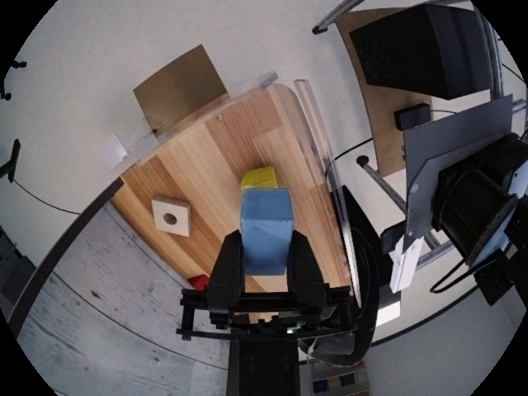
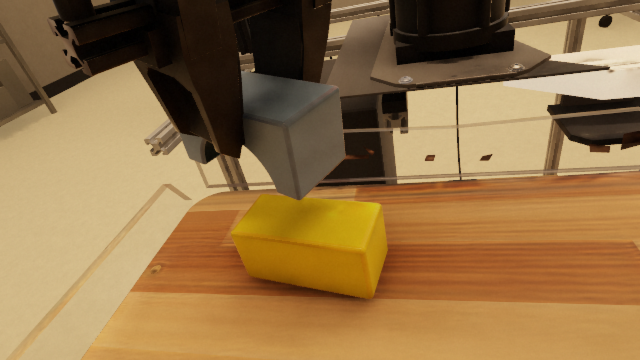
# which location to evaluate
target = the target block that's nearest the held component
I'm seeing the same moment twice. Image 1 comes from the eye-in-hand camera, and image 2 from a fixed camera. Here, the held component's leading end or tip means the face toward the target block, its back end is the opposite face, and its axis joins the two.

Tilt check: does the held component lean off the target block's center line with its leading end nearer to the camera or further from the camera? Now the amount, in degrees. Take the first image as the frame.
5° nearer
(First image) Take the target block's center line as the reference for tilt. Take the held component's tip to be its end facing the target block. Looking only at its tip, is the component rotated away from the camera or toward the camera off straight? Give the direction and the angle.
Toward the camera, 5°
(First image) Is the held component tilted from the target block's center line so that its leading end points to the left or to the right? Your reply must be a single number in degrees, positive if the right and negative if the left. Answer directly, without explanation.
0
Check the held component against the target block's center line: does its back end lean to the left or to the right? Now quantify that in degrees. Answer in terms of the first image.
0°
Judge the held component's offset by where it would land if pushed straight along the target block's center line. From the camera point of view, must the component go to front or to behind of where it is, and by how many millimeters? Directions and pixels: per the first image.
To behind, 12.5 mm
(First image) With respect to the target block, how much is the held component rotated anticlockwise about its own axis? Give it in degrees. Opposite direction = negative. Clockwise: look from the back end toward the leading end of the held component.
-14
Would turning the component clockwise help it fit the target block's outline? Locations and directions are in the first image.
No.
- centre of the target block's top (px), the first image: (265, 212)
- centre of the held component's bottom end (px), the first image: (265, 220)
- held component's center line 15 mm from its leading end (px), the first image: (265, 236)
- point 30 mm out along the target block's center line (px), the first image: (266, 235)
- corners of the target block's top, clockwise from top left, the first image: (239, 186), (274, 179), (287, 233), (258, 238)
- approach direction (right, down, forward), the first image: [-0.01, -0.54, 0.84]
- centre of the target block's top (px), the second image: (304, 217)
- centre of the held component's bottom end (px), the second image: (264, 159)
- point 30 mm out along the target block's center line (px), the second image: (286, 156)
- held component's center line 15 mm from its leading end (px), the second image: (255, 126)
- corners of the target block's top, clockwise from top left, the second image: (260, 192), (382, 201), (363, 251), (227, 232)
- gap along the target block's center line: 27.0 mm
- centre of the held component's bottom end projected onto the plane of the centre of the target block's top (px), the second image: (281, 211)
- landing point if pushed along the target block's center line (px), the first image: (264, 200)
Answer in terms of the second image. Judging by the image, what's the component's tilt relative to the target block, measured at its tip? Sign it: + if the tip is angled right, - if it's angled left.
-3°
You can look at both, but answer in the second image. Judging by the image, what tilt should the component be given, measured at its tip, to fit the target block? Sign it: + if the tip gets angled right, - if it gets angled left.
3°
